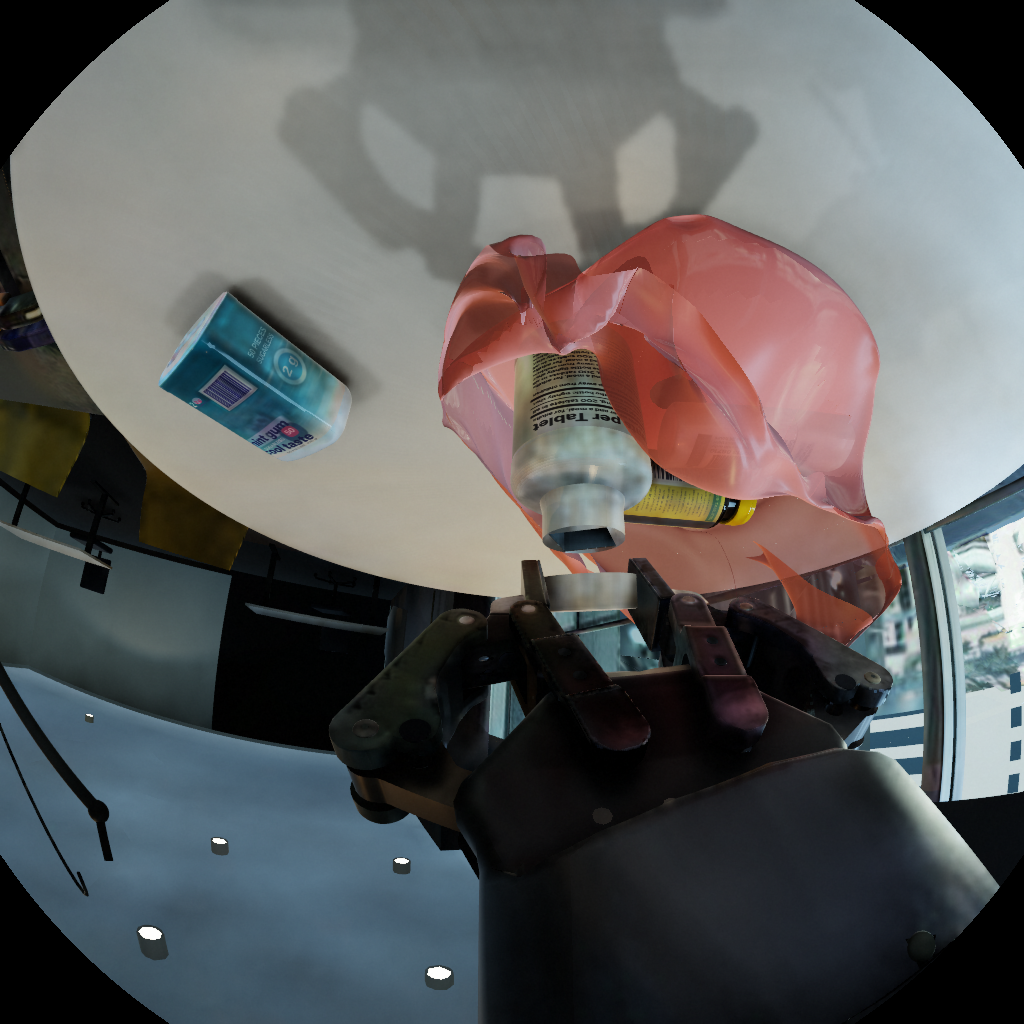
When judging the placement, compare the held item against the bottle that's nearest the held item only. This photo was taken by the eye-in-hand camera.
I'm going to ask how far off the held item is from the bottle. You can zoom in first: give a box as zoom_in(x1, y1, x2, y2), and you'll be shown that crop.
zoom_in(500, 480, 680, 660)
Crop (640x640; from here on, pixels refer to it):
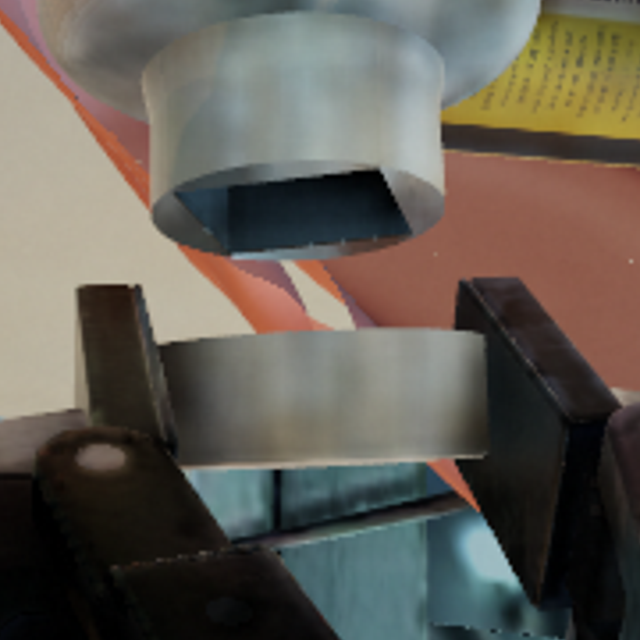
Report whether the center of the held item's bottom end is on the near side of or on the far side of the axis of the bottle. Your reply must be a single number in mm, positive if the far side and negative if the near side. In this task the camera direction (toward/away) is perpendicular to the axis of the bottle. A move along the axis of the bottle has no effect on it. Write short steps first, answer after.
Leading end at (306, 348), bottle at (298, 215)
Gap along the axis ≈ 11.0 mm
Pushed straight on, it lands at (303, 253)
Its miss has a component of 38.4 px to the far side
Scale that way ≈ 3.0 px/mm
Offset = 38.4 / 3.0 = 12.8 mm
So: 12.8
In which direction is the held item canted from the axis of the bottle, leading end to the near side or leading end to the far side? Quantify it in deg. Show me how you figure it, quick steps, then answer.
Leading end at (306, 348)
10 mm back along its center line: (309, 439)
If it were straight, that would be at (308, 437)
The difference has a component of 3.0 px to the far side
At about 1.78 px/mm, that's 3.0 / 1.78 = 1.7 mm
Its rear end leans asin(1.7 / 10) = 10° that way, so its leading end points to the near side
So: 10° to the near side
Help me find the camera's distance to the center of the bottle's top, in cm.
15.8 cm
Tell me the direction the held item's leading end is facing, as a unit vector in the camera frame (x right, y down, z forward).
[-0.01, -0.97, 0.24]
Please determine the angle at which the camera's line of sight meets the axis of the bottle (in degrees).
70
